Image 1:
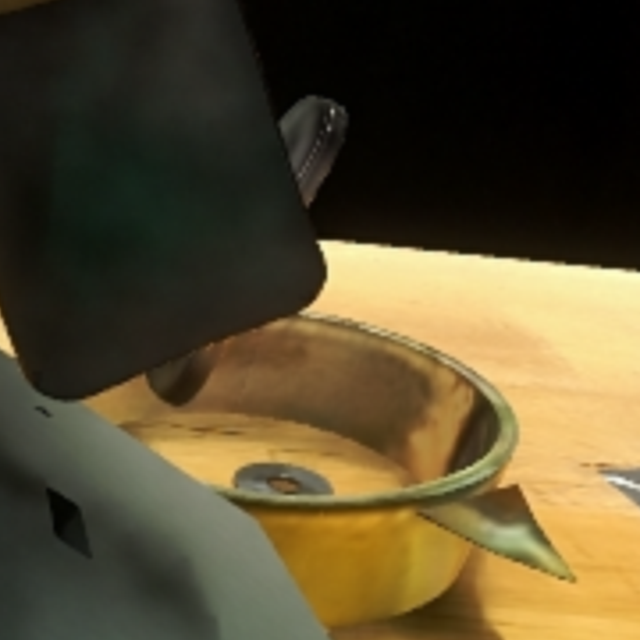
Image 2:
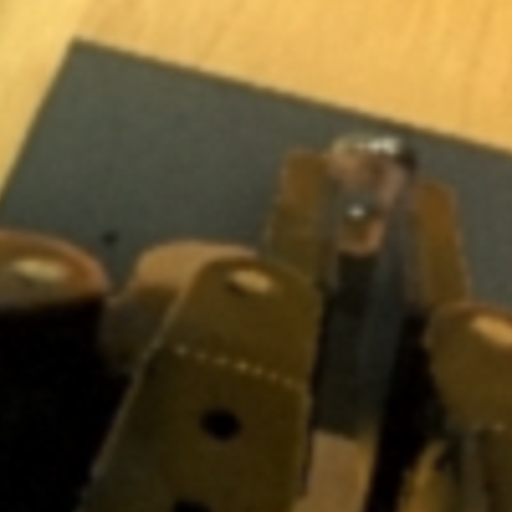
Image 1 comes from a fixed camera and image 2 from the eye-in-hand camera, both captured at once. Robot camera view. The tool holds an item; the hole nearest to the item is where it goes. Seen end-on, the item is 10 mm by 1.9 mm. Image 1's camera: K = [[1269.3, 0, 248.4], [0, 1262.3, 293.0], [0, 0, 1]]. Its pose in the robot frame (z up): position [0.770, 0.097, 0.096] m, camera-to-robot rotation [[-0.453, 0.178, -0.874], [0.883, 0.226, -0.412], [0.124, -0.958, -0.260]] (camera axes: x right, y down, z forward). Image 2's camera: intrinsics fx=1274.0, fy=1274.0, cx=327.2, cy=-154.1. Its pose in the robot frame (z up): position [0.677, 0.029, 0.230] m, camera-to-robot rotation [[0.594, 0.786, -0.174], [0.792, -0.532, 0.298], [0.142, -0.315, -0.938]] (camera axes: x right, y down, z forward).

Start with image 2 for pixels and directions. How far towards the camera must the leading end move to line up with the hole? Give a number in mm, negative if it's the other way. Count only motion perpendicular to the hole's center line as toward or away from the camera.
-0.2
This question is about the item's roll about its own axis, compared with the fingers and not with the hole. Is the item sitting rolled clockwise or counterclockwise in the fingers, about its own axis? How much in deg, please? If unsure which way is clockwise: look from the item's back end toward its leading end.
3° counterclockwise
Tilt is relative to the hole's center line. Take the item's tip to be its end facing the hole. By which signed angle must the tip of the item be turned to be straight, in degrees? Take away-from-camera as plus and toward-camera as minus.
-7°
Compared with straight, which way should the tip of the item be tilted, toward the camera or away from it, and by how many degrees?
Toward the camera, 7°
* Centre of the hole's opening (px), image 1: [68, 520]
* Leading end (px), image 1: [159, 395]
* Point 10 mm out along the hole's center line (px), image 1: [146, 417]
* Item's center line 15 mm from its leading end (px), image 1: [256, 226]
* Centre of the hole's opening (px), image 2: [328, 296]
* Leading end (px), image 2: [344, 246]
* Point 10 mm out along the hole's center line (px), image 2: [341, 253]
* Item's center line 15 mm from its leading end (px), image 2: [365, 188]
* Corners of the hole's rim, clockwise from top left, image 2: [288, 274], [372, 296], [368, 319], [283, 296]
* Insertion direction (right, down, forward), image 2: [-0.17, 0.77, 0.62]
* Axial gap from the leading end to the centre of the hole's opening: 12.0 mm
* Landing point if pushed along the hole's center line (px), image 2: [328, 298]
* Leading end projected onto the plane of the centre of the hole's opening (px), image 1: [66, 519]
